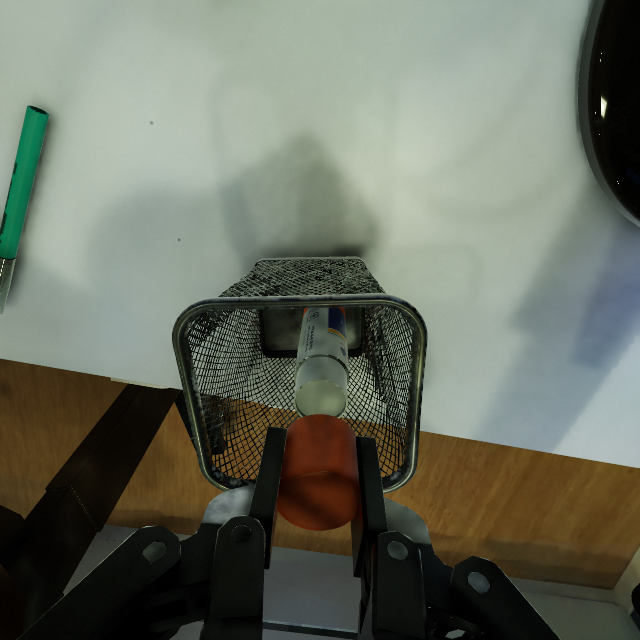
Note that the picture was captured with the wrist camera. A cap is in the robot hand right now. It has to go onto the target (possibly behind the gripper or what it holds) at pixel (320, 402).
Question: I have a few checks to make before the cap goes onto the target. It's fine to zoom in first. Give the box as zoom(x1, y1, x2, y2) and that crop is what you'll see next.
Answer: zoom(230, 290, 460, 520)
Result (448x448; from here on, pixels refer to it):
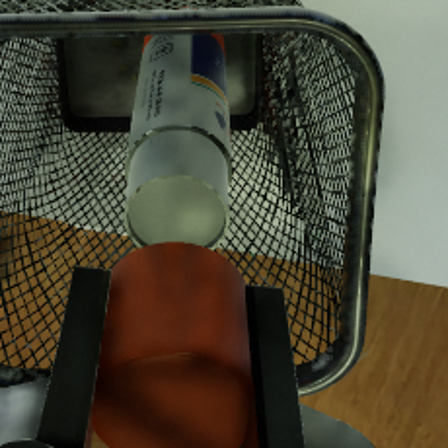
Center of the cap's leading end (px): (175, 300)
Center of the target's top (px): (176, 219)
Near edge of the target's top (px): (178, 174)
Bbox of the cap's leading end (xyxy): [101, 241, 248, 355]
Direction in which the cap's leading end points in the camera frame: [0.02, -0.42, 0.91]
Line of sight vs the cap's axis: 42°
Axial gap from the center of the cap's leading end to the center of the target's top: 31.5 mm
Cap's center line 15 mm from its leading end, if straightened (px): (172, 363)
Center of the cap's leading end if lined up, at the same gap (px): (172, 321)
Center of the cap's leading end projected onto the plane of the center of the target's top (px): (179, 200)

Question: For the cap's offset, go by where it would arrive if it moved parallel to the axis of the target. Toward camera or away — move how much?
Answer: 5.1 mm away from the camera.
